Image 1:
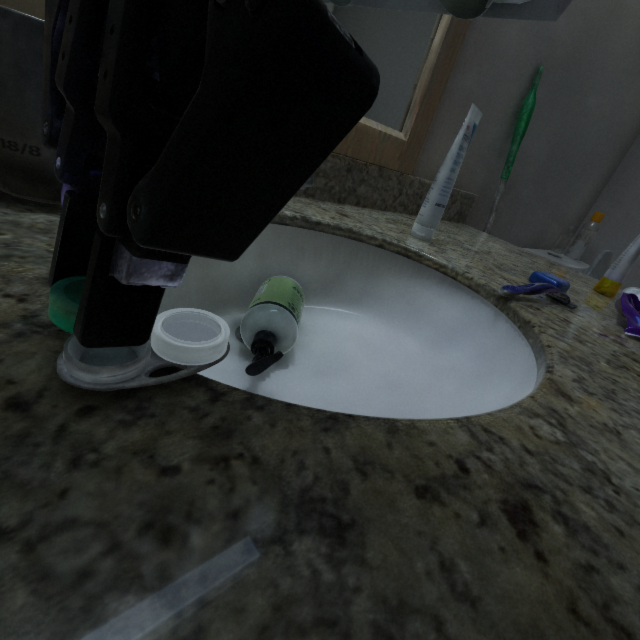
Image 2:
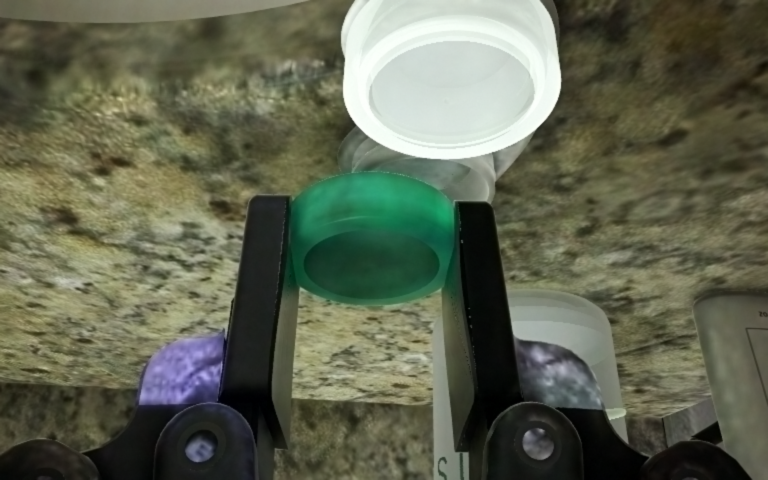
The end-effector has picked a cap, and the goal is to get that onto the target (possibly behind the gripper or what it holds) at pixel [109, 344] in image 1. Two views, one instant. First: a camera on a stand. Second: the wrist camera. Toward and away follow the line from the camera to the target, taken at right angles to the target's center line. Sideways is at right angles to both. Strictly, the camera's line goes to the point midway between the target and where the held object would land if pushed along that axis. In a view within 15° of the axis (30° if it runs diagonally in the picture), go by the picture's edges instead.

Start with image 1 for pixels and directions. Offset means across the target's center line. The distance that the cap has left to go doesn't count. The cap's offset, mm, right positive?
-2 mm
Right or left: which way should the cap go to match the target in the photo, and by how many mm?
Right, 2 mm
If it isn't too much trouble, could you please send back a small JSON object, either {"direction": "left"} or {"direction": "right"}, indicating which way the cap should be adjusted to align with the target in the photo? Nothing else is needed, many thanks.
{"direction": "right"}
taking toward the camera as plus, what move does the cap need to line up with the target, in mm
+9 mm
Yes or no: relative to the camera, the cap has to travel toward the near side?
Yes
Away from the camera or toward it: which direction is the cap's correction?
Toward the camera.
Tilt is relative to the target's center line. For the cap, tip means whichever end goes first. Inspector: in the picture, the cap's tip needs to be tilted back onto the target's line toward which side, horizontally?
Right
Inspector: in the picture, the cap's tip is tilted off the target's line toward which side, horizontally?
Left
